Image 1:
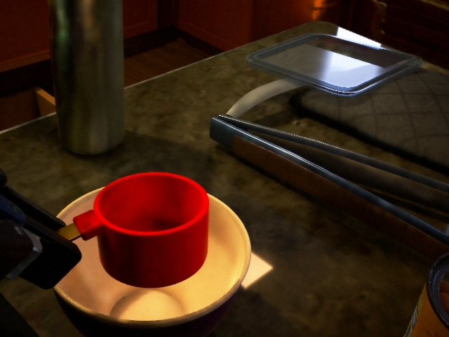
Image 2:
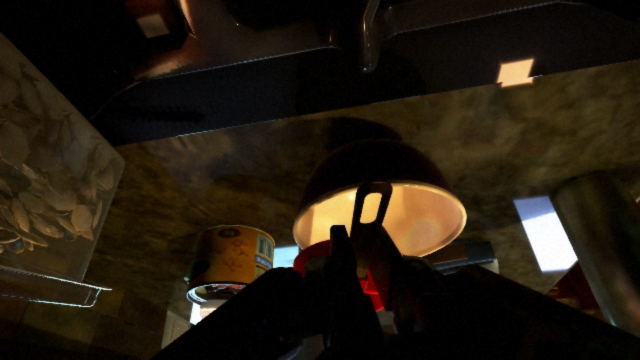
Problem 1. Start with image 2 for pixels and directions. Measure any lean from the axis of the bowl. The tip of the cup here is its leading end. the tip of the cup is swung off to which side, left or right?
left
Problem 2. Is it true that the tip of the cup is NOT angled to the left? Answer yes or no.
no
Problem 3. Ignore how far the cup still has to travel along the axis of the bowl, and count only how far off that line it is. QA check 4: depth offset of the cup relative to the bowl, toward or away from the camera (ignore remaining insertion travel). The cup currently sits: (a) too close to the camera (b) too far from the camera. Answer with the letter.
a
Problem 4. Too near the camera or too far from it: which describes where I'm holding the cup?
Too near the camera.
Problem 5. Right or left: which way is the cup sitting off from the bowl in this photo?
left
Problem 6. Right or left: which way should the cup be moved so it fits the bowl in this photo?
right
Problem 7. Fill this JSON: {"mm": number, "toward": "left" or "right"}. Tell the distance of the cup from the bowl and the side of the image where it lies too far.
{"mm": 27.9, "toward": "left"}
